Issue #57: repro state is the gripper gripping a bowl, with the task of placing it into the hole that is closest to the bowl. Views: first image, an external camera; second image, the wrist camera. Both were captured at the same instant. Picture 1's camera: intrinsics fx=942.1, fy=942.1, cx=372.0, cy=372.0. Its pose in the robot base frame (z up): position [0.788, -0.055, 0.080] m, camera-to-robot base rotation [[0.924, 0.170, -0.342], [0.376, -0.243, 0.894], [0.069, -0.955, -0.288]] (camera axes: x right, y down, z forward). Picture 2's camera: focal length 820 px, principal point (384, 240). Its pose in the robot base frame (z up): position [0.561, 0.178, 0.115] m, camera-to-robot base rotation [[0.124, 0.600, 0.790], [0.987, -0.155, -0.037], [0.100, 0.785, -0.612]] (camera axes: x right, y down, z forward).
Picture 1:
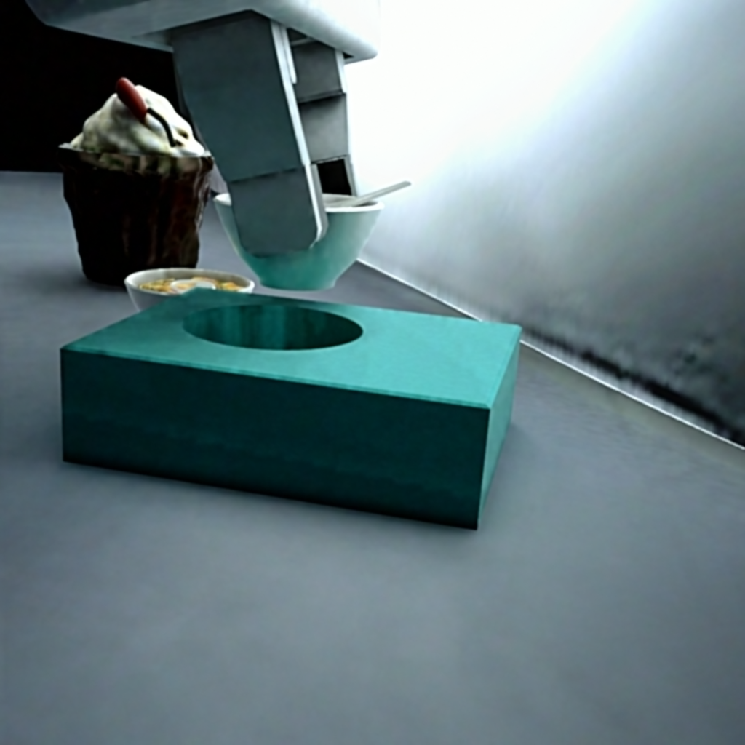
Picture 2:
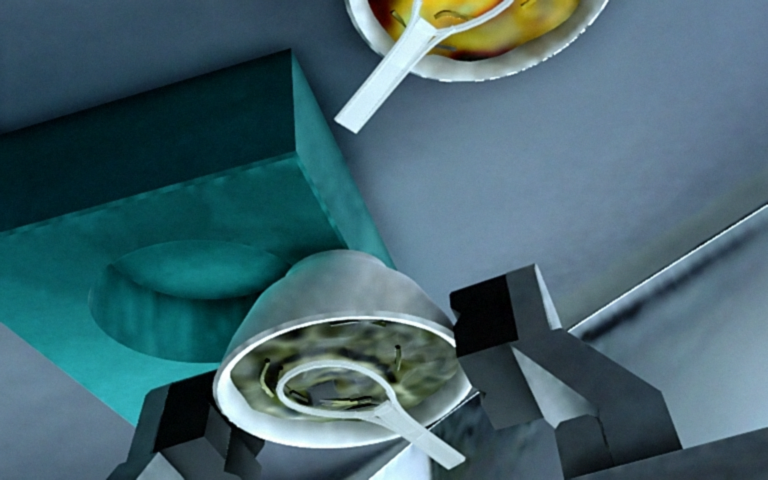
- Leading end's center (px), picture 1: (297, 284)
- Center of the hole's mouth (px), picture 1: (273, 325)
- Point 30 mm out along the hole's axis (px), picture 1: (278, 196)
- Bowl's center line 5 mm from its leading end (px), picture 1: (297, 265)
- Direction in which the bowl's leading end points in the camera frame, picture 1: [-0.04, 0.96, 0.27]
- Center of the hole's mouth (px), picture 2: (204, 307)
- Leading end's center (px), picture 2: (337, 283)
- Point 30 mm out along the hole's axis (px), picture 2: (198, 455)
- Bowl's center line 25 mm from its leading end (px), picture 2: (348, 407)
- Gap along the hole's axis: 0.4 cm
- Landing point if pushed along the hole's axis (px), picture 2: (335, 263)
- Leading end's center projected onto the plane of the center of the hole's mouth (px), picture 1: (296, 300)
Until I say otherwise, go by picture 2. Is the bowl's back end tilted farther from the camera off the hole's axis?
No
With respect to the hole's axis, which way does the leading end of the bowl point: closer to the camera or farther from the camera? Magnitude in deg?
Farther, 2.0°
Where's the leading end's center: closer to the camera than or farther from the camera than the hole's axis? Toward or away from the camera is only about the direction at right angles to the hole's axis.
Closer
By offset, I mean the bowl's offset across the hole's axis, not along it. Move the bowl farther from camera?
Yes
